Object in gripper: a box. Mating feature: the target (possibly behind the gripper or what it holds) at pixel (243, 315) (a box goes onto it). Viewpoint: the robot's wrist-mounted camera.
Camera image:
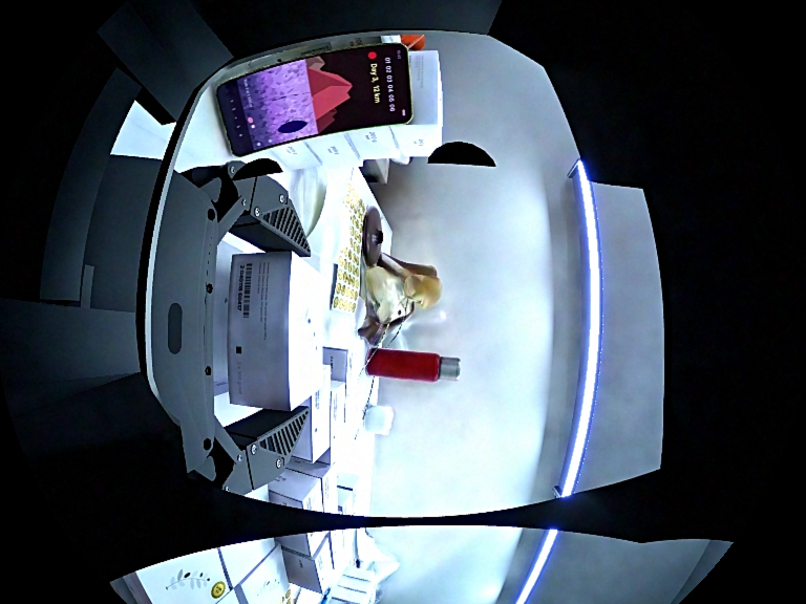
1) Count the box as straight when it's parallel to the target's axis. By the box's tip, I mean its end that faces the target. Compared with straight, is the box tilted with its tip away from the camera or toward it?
It's tilted with its tip toward the camera.

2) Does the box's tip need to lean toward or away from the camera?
It needs to lean away from the camera.

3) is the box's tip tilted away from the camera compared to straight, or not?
no

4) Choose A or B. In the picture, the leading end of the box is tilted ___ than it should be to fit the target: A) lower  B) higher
A

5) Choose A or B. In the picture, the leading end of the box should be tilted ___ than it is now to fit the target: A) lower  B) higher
B

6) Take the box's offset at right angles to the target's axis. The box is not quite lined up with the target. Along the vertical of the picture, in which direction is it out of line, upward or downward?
Downward

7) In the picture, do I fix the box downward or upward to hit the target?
Fix it upward in the picture.

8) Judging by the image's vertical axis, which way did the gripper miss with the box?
Down

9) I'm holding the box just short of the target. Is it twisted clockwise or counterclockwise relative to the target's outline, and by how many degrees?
Counterclockwise, 4 degrees.
